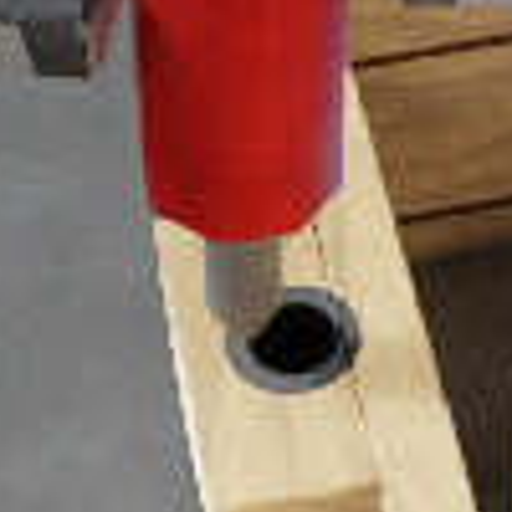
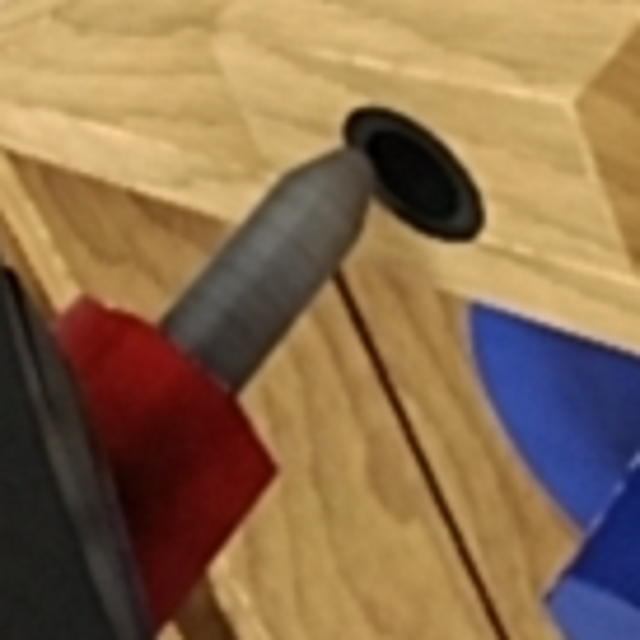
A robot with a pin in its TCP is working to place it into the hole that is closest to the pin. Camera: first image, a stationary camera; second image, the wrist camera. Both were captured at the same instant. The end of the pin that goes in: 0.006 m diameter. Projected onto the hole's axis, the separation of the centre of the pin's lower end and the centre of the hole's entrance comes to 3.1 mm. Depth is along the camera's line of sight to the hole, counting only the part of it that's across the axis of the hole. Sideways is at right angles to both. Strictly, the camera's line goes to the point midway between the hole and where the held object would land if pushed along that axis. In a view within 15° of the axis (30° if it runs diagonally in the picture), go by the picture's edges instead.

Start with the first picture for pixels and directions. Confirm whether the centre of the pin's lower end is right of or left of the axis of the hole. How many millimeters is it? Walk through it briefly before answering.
Leading end at (244, 326), hole at (293, 338)
Gap along the axis ≈ 3.1 mm
Pushed straight in, it lands at (247, 350)
Its miss has a component of 46.7 px left
Scale that way ≈ 12.67 px/mm
Offset = 46.7 / 12.67 = 3.7 mm
Answer: Left, 3.7 mm
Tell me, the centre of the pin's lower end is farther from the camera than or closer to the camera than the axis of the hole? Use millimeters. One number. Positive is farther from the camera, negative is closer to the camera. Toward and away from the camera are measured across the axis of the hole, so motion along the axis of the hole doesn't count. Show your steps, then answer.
The first picture: leading end at (244, 326), hole at (293, 338)
The second picture: leading end at (358, 160), hole at (411, 175)
Let g be the gap along the axis, d the offset away from the first picture's camera, and s the offset to the right in the first picture
s ≈ -3.7 mm
In the first picture it looks 1.4 mm out along the axis: 0.61 g + 0.79 d + 0.01 s = 1.4
In the second picture it looks 1.6 mm out along the axis: 0.87 g - 0.34 d + 0.37 s = 1.6
Solving: g = 3.2 mm, d = -0.6 mm
Answer: -0.6
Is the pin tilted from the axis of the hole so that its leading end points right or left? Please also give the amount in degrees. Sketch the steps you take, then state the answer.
Leading end at (244, 326)
30 mm back along its center line: (239, 54)
If it were straight, that would be at (210, 63)
The difference has a component of 29.1 px right
At about 14.51 px/mm, that's 29.1 / 14.51 = 2.0 mm
Its back end leans asin(2.0 / 30) = 4° that way, so its leading end points left
Answer: Left, 4°
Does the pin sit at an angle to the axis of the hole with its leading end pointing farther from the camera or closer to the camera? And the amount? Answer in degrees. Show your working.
If it were straight, the pin would be seen about 38° from end-on
It's seen about 39° from end-on
Its back end leans 39 - 38 = 1° farther from the camera, so its leading end points closer to the camera
Answer: Closer, 1°
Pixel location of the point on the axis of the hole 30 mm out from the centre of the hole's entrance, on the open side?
(266, 81)
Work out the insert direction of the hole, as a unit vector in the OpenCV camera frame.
[-0.03, 0.65, 0.76]
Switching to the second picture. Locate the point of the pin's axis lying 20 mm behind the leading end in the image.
(147, 421)
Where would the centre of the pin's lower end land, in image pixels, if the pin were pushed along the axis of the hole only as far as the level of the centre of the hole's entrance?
(388, 128)
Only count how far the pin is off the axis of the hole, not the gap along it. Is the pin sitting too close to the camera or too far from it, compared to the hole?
Too close
